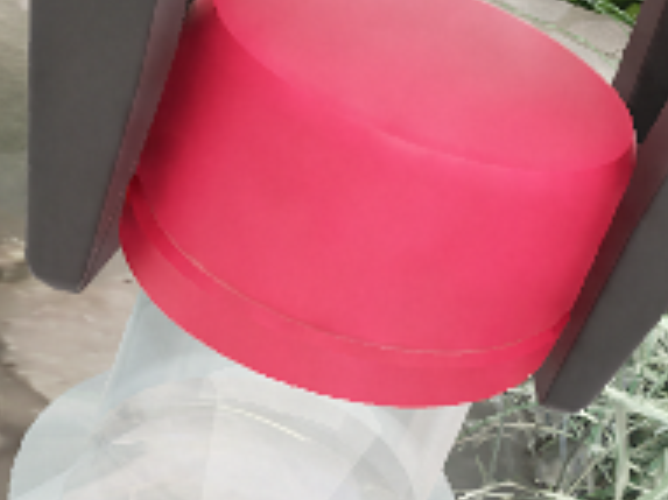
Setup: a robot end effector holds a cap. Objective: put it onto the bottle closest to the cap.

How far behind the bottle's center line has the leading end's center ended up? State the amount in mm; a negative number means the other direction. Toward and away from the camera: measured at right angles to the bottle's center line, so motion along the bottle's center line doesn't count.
1
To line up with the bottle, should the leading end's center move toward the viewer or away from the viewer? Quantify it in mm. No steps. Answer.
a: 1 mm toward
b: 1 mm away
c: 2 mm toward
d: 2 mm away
a
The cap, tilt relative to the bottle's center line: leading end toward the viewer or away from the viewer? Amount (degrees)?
2° away
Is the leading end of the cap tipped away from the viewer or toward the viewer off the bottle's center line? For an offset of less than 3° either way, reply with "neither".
neither
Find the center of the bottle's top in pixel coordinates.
(323, 320)
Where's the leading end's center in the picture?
(353, 262)
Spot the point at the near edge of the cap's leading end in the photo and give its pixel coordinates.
(301, 391)
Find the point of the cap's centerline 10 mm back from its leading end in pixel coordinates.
(399, 147)
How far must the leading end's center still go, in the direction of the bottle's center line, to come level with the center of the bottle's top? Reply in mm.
5 mm
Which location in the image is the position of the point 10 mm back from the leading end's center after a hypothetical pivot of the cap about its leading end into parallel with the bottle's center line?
(400, 145)
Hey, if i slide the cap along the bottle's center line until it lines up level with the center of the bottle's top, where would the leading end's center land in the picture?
(331, 316)
